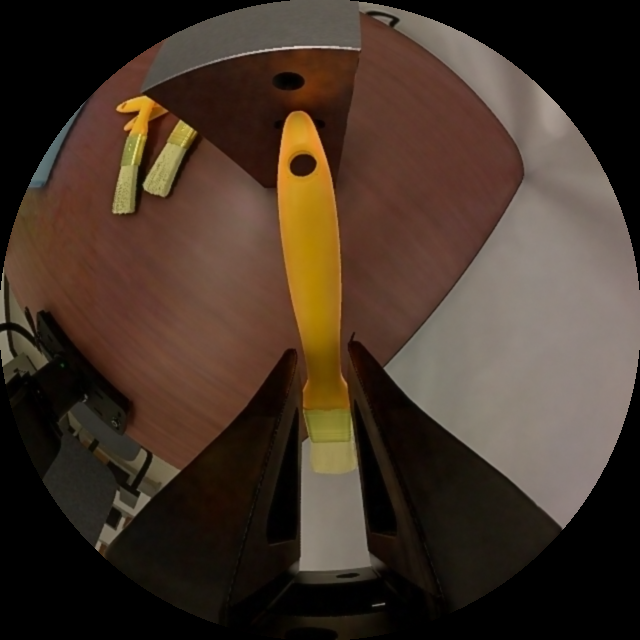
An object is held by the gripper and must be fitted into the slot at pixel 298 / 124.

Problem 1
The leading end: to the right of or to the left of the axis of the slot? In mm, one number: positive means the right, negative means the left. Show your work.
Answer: Leading end at x=297, y=111, slot at x=298, y=124
Gap along the axis ≈ 1.8 mm
Pushed straight in, it lands at x=297, y=107
Its miss has a component of 2.7 px to the left
Scale that way ≈ 3.34 px/mm
Offset = 2.7 / 3.34 = 0.8 mm
Answer: -0.8
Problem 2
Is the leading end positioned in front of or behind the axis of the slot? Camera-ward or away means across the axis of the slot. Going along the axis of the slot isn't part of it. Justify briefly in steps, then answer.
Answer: Leading end at x=297, y=111, slot at x=298, y=124
Gap along the axis ≈ 1.8 mm
Pushed straight in, it lands at x=297, y=107
Its miss has a component of 16.9 px toward the viewer
Scale that way ≈ 1.61 px/mm
Offset = 16.9 / 1.61 = 10.5 mm
Answer: in front
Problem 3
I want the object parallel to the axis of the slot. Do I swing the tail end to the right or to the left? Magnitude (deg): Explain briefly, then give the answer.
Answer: Leading end at x=297, y=111
50 mm back along its center line: x=314, y=275
If it were straight, that would be at x=286, y=282
The difference has a component of 28.5 px to the right
At about 3.56 px/mm, that's 28.5 / 3.56 = 8.0 mm
Its tail end leans asin(8.0 / 50) = 9° that way, so its leading end points to the left
Answer: left, 9 deg
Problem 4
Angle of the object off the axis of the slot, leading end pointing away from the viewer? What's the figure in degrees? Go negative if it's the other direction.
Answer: -7
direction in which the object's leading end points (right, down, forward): [-0.09, -0.88, -0.46]
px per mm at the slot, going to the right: 3.1
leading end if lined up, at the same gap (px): x=298, y=128
